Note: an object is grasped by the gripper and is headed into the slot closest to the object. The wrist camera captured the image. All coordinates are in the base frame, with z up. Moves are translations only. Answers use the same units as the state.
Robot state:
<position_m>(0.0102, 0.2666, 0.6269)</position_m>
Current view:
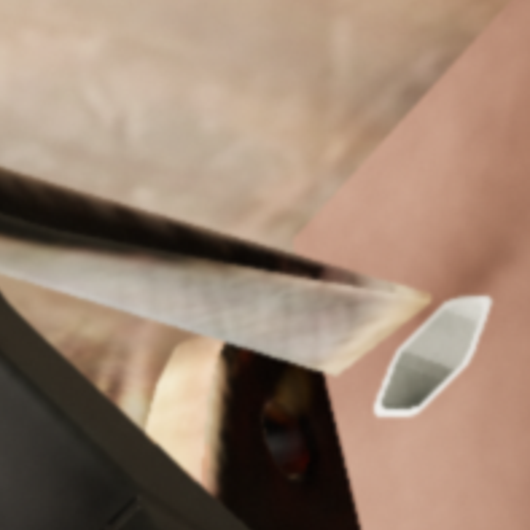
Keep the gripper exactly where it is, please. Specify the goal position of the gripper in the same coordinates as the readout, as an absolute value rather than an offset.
(0.0102, 0.2666, 0.6269)
